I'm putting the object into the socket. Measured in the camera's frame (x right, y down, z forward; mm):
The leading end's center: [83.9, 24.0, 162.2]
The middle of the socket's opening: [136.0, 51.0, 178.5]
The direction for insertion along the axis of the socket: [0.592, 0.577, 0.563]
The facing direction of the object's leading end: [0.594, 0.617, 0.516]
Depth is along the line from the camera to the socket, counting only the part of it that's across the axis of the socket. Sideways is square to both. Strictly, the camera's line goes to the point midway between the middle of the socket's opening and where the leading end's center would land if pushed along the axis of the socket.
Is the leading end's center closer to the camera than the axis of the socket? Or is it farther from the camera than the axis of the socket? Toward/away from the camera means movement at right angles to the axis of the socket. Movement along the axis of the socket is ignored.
Farther
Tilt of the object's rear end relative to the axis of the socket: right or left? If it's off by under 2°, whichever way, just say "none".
none
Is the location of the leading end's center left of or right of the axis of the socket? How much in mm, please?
Left, 24 mm
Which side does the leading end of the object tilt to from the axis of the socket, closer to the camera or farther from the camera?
Closer
